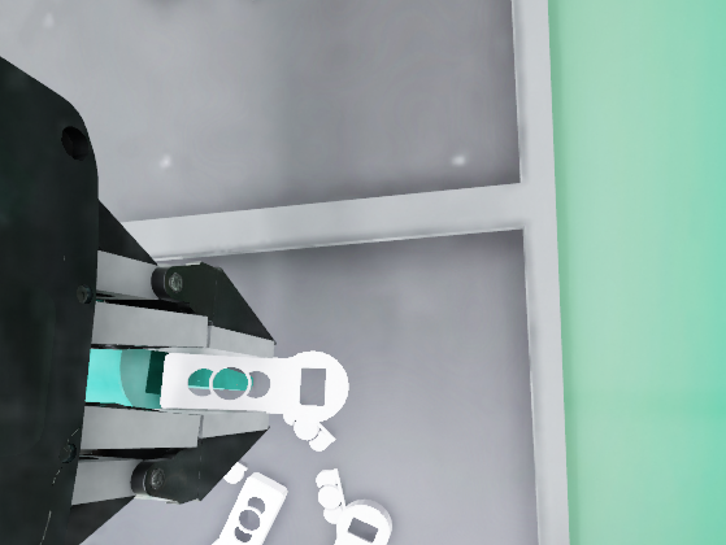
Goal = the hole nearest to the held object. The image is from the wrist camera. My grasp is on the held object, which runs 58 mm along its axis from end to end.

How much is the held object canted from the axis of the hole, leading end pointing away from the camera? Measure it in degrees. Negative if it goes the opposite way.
-22
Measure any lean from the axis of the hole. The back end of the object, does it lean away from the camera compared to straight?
Yes
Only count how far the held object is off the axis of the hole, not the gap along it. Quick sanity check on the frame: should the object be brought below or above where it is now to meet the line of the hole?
Above
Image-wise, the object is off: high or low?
Low
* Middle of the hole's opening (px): (158,364)
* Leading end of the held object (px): (165,381)
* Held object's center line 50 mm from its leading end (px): (324,387)
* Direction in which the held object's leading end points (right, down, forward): [-0.96, -0.06, -0.26]
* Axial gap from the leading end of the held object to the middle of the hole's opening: 3 mm
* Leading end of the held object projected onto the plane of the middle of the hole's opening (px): (156,381)
